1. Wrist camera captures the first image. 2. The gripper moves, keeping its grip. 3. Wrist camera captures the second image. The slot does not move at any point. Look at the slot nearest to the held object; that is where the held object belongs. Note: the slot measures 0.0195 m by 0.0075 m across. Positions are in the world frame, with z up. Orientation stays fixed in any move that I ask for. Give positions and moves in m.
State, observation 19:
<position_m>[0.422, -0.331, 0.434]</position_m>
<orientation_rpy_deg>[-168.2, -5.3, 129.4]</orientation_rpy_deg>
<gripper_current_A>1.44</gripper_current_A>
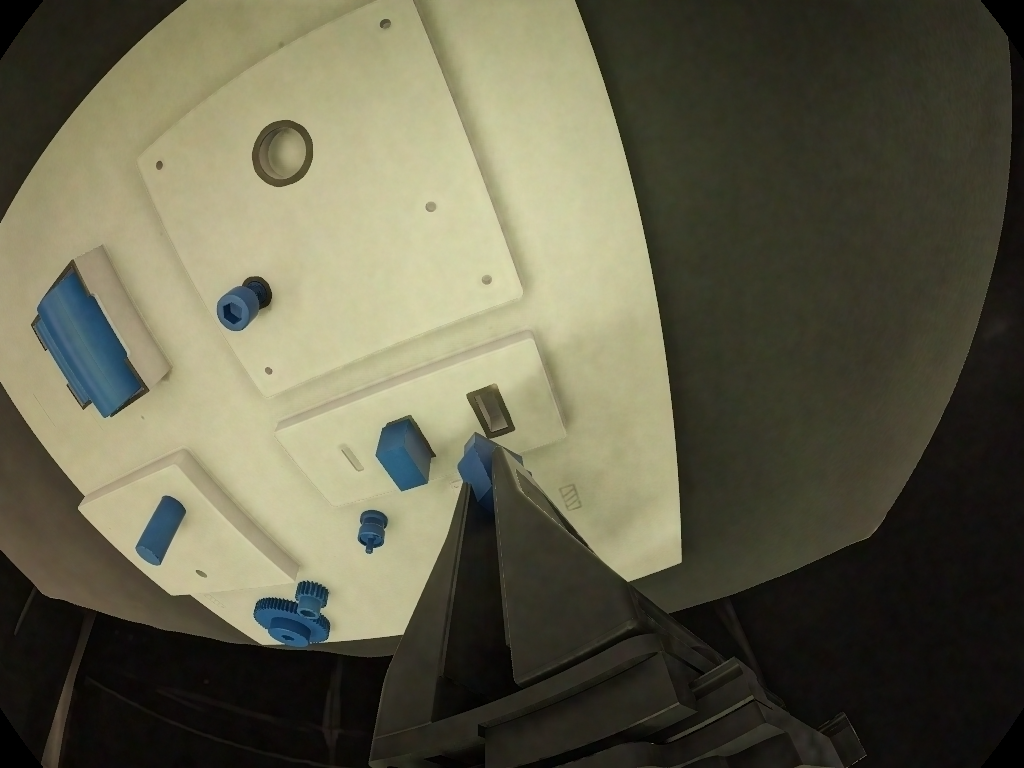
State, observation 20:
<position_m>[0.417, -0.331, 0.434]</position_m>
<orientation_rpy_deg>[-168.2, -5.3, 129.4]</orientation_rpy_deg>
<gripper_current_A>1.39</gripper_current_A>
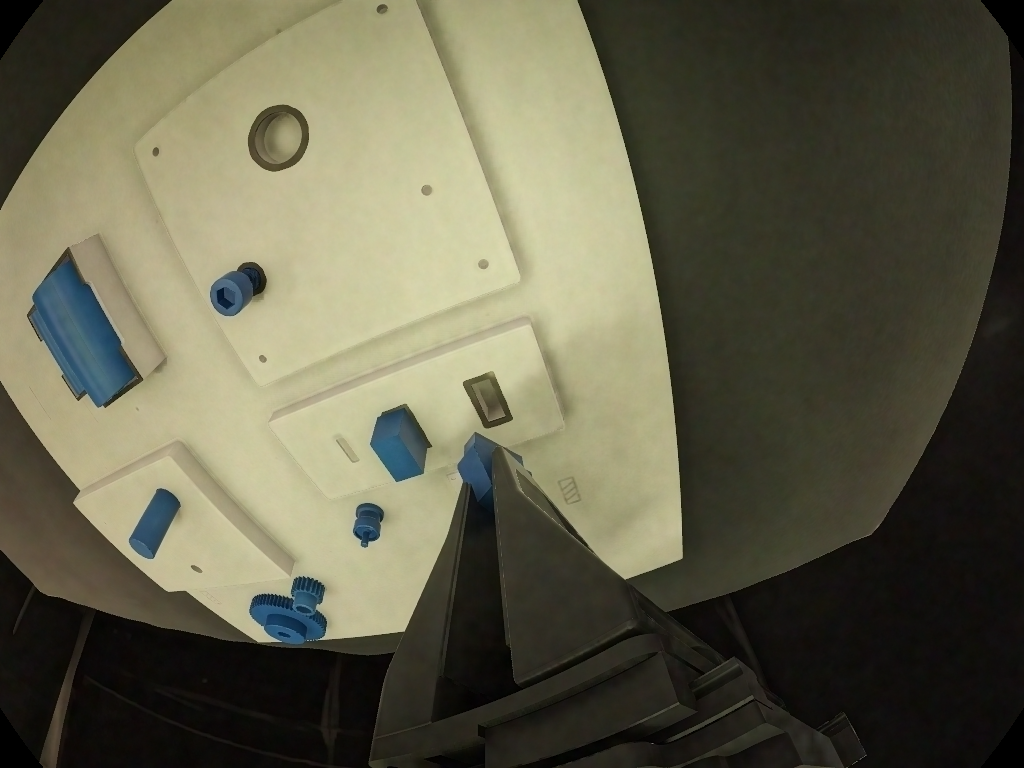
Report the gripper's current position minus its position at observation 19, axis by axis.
[-0.005, 0.000, 0.000]
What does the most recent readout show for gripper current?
1.39 A
